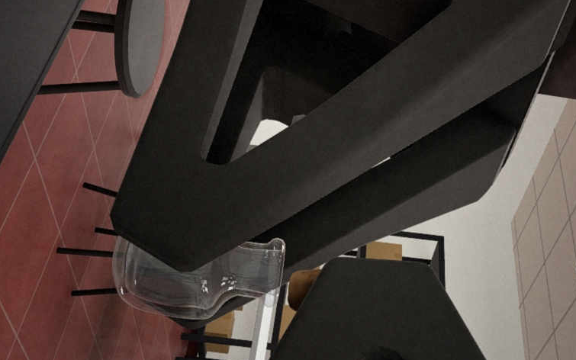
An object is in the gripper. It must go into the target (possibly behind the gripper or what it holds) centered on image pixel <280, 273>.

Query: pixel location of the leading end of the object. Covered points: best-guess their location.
(290, 289)
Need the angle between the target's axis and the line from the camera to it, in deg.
88 deg
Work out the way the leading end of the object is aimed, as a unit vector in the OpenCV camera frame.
[-0.97, -0.06, 0.22]
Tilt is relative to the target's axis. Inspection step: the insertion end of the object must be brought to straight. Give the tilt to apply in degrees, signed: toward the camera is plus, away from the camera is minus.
14°
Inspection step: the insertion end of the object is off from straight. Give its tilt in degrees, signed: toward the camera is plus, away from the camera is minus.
-14°
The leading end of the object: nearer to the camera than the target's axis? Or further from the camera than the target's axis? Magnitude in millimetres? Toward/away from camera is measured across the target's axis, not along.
Unclear from this view: probably between 13 mm nearer and 4 mm further. A closer look or another angle would help.
